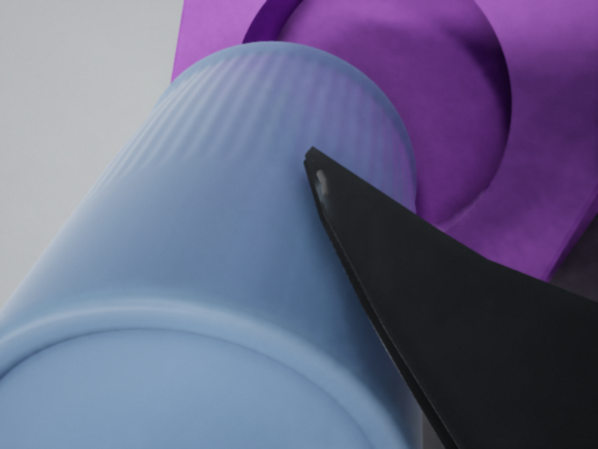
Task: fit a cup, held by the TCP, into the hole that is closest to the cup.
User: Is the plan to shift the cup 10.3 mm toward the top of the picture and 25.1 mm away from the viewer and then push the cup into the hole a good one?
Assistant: Not yet. That move goes the wrong way. Swing the cup's back end 14° toward the top of the picture and 19° away from the viewer, pivoting on its leading end. Move the cup 10.3 mm toward the top of the picture and 25.1 mm toward the viewer. Then push it straight in.

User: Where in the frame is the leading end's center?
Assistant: (275, 187)

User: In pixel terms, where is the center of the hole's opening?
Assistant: (354, 115)

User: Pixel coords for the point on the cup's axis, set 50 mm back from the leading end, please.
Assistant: (250, 267)

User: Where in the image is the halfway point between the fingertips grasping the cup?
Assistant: (195, 315)

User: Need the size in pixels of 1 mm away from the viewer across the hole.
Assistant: 3.1

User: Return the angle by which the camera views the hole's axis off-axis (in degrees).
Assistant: 22°

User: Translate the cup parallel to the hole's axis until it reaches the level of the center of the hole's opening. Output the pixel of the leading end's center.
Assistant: (301, 173)

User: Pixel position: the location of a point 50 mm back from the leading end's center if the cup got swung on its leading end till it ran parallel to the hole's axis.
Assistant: (166, 241)
